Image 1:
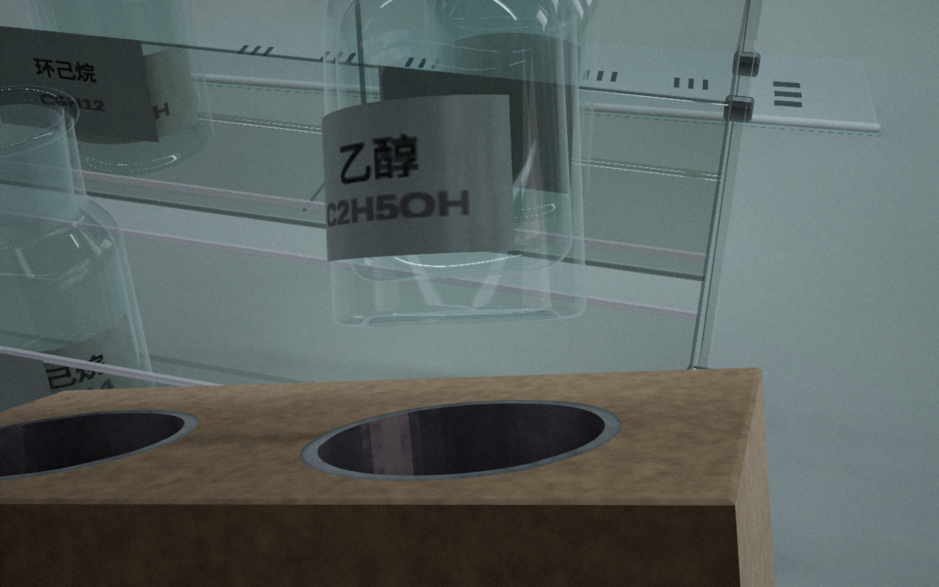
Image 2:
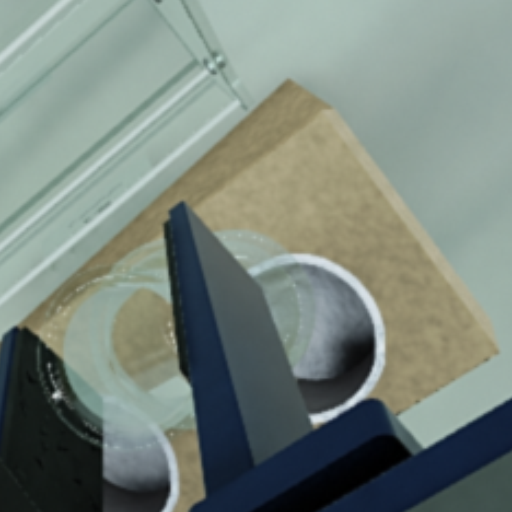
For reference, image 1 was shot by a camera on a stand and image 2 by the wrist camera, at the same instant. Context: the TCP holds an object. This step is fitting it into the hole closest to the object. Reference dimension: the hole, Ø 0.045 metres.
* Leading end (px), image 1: [460, 322]
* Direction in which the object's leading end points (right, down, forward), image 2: [0.34, -0.09, 0.94]
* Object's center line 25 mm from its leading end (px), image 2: [213, 319]
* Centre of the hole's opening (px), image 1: [462, 434]
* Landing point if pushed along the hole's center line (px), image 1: [468, 409]
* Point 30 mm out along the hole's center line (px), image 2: [282, 367]

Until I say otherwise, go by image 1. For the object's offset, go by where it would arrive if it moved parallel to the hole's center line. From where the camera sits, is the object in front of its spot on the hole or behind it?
behind

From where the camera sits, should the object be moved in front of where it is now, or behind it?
in front
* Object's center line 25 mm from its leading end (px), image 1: [455, 176]
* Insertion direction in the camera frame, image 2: [0.28, -0.20, 0.94]
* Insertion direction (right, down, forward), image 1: [0.09, 0.99, 0.11]

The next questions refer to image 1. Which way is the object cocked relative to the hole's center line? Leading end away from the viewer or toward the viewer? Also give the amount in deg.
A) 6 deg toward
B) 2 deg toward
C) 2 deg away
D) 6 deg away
A

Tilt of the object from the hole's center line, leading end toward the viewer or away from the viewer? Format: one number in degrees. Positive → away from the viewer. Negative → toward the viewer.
-6

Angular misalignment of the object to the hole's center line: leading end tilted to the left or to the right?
Left

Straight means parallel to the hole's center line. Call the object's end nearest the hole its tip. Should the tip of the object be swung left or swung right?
It should be swung right.
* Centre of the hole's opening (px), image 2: [296, 340]
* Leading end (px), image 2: [238, 309]
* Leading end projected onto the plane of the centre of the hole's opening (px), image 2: [247, 298]

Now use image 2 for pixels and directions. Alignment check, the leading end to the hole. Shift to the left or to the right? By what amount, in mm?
Right, 15 mm

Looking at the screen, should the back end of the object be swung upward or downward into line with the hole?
downward

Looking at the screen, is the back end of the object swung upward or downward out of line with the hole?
upward
